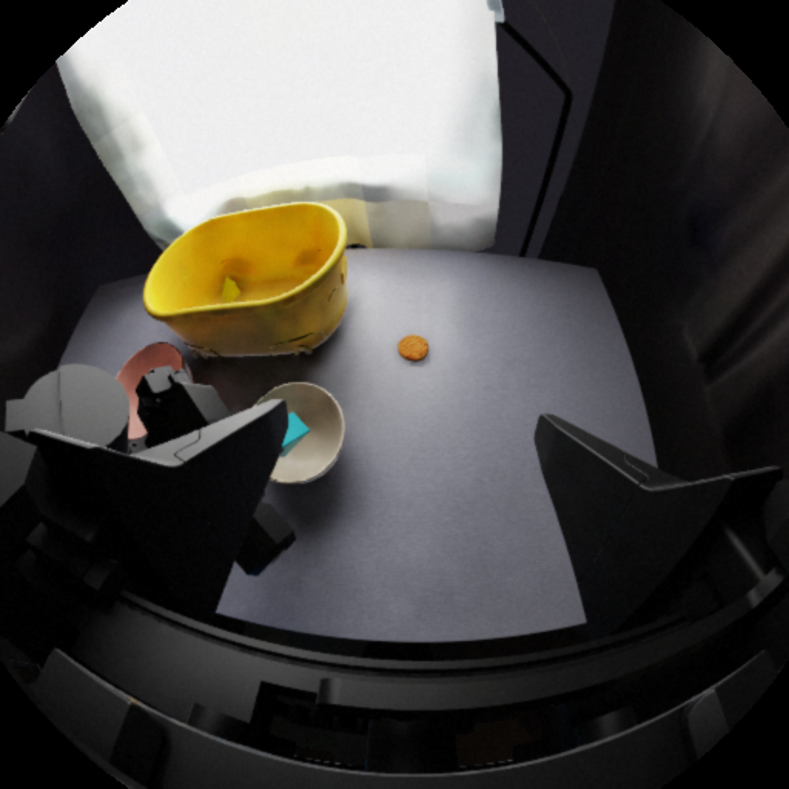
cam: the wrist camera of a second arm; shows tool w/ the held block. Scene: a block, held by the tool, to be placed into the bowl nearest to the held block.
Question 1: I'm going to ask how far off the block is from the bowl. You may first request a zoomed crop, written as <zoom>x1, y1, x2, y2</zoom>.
<zoom>220, 350, 420, 550</zoom>
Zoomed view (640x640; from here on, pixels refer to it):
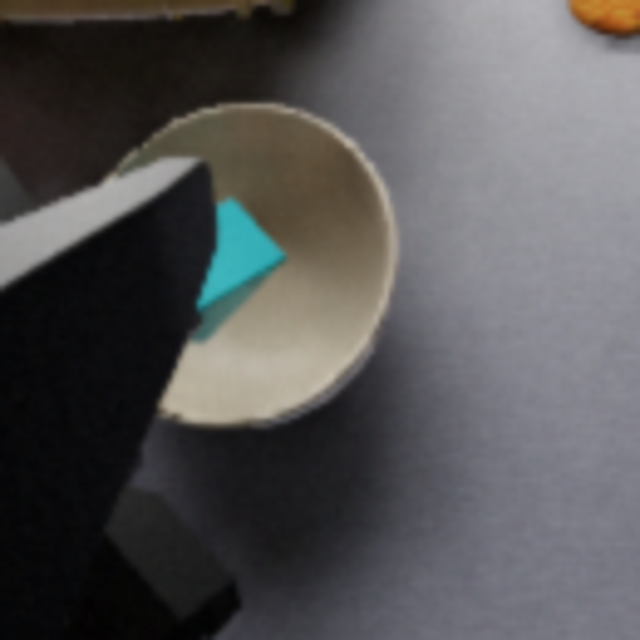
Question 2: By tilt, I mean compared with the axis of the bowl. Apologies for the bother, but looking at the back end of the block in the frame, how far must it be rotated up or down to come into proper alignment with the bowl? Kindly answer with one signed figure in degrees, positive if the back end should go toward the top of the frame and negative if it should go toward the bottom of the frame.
+11°
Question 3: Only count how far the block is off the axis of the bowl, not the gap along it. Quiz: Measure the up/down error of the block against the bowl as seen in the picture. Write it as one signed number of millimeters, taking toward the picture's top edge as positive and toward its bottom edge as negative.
-8.4 mm
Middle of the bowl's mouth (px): (227,257)
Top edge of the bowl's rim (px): (246,108)
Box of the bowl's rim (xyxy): [78, 108, 388, 420]
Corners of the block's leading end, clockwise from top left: (232,198), (288,258), (203,345), (149,284)
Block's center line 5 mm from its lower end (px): (213,269)
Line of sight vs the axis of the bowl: 27 degrees
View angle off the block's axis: 20 degrees
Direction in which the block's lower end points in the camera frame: [0.00, 0.25, 0.97]
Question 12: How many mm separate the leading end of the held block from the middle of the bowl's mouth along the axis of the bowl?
Unclear from this far: probably 0 to 15 mm. A closer look would settle it.
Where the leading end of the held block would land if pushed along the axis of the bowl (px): (226,280)
